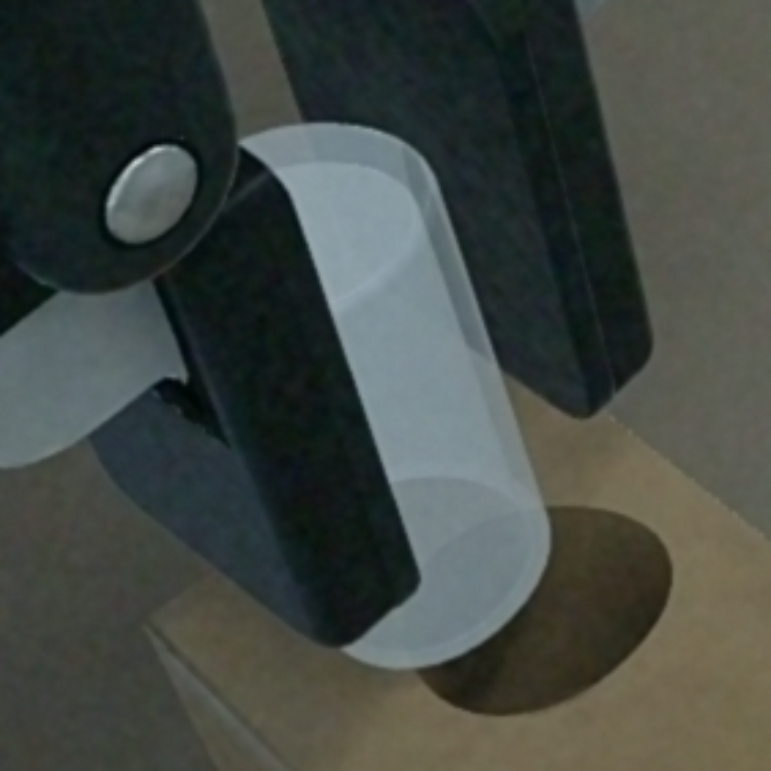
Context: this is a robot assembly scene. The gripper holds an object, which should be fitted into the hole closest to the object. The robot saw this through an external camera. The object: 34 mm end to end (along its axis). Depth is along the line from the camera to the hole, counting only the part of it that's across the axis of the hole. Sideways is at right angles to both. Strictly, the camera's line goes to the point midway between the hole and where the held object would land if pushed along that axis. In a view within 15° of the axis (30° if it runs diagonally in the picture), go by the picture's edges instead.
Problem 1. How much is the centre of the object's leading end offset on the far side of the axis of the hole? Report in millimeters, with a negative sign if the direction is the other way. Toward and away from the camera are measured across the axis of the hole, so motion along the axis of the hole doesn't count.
3.8
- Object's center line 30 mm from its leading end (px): (319, 263)
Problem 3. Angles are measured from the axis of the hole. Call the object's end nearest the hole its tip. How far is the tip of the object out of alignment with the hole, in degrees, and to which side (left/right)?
1.8 degrees, left
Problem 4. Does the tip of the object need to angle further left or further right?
Further right
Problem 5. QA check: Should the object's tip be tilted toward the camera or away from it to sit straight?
The tip should be tilted 9.8° toward the camera.
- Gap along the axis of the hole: 3.6 mm
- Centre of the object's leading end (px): (424, 560)
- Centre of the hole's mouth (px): (534, 604)
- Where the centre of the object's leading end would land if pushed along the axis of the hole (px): (439, 597)
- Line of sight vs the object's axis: 36.2°
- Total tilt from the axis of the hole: 9.9°
